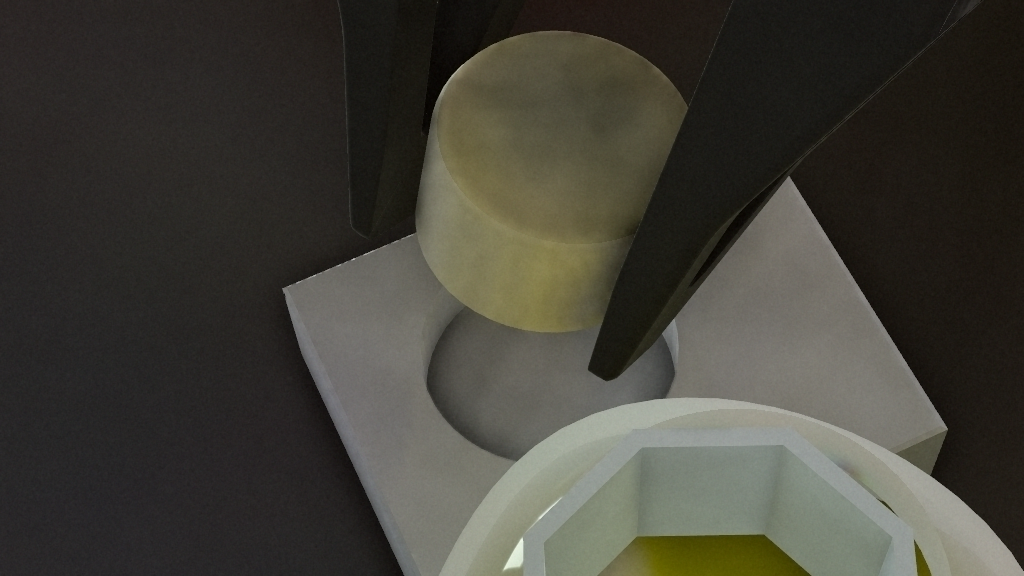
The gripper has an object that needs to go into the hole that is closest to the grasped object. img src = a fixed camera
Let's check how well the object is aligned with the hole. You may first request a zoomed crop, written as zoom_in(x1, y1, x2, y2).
zoom_in(290, 0, 850, 560)
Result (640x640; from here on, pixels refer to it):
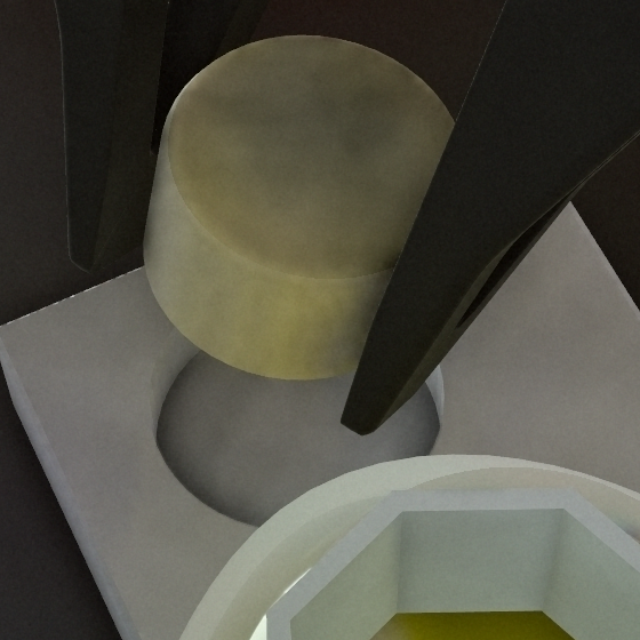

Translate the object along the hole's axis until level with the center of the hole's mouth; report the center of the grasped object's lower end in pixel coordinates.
(296, 393)

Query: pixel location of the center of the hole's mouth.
(296, 395)

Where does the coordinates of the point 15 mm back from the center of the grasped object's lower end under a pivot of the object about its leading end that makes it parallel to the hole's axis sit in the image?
(286, 186)

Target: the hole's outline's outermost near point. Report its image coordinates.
(302, 532)

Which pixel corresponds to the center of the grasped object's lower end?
(289, 254)

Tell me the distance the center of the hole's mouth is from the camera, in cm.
29.6 cm

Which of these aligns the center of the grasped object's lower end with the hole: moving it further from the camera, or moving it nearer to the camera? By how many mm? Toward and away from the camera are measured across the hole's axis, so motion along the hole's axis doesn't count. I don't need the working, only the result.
0 mm

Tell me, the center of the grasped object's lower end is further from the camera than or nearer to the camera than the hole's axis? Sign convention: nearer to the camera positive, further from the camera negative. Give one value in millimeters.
0

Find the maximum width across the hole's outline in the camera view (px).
296

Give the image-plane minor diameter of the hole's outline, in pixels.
261

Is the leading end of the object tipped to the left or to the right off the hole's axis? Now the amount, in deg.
10° left

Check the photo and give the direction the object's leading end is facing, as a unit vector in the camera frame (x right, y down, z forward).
[-0.13, 0.51, 0.85]

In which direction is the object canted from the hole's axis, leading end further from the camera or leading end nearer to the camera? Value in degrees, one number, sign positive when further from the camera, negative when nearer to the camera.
-3

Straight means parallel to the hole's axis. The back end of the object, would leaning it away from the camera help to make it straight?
No

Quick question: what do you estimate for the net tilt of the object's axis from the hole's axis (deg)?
10
